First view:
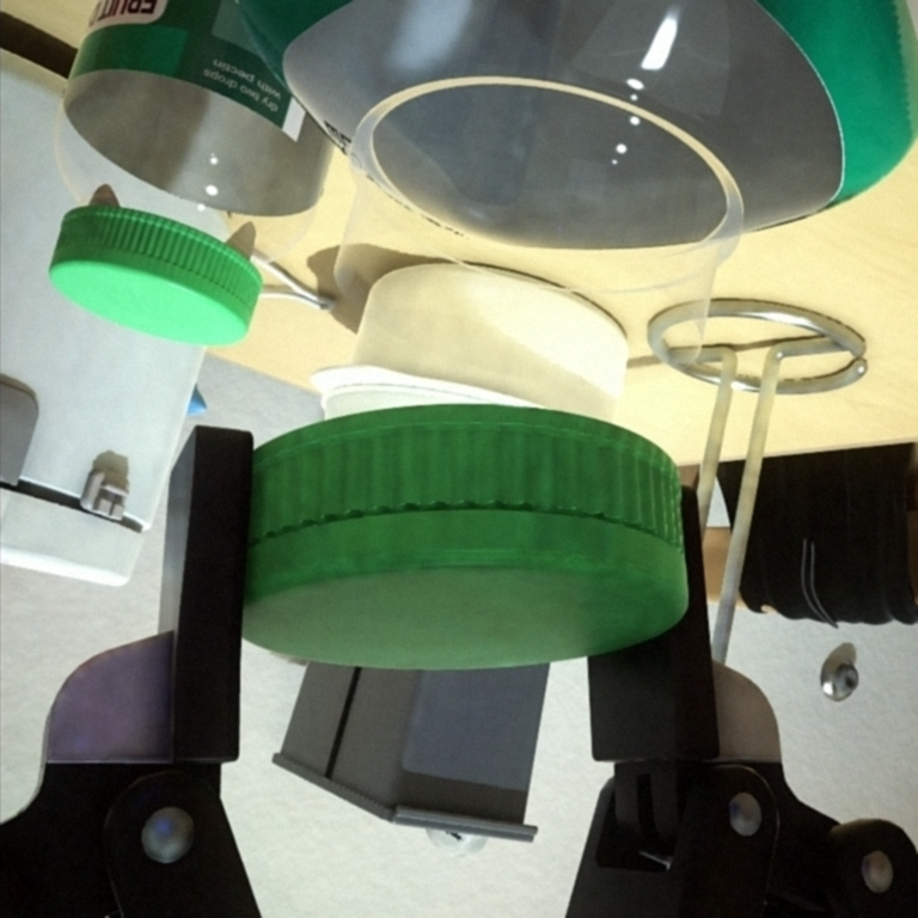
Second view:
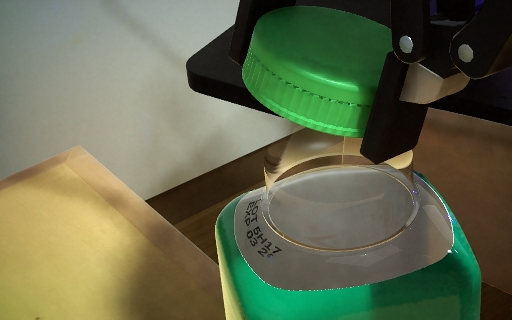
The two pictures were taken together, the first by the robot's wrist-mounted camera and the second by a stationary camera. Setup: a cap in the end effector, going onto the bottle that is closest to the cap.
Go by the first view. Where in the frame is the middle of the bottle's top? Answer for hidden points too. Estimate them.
[539, 212]

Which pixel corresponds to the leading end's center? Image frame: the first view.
[453, 499]

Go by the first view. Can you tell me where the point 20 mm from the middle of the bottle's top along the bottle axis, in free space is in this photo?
[509, 342]

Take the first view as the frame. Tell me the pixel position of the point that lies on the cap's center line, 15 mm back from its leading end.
[456, 609]

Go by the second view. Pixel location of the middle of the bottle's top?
[340, 196]

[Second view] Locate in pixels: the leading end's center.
[328, 90]

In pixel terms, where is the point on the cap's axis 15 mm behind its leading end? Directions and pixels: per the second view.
[340, 50]

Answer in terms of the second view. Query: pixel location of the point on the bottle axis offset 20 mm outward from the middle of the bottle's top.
[337, 149]

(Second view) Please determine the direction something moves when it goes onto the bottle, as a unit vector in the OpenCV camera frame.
[0.08, 0.82, 0.57]

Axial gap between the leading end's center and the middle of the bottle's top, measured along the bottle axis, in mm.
43.2 mm

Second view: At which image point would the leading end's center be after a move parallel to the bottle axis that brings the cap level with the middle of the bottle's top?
[333, 194]

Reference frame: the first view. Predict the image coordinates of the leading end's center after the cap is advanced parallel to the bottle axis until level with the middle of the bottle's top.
[522, 207]

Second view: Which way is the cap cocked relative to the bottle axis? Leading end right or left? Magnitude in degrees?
left, 17°

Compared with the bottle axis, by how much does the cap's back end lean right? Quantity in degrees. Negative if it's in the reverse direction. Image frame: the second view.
+17

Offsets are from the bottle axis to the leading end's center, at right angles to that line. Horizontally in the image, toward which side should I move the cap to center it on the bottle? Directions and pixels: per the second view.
The right.

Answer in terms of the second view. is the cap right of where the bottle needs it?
no

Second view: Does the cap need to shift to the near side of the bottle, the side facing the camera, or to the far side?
near

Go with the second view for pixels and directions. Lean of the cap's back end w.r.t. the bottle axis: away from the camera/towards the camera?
away

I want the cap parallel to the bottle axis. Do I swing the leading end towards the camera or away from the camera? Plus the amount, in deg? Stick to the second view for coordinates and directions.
away, 4°

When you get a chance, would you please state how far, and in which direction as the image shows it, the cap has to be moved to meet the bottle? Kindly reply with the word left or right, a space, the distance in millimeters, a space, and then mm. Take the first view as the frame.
right 2.5 mm

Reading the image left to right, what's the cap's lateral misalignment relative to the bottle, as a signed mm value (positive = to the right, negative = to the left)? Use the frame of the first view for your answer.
-2.5 mm
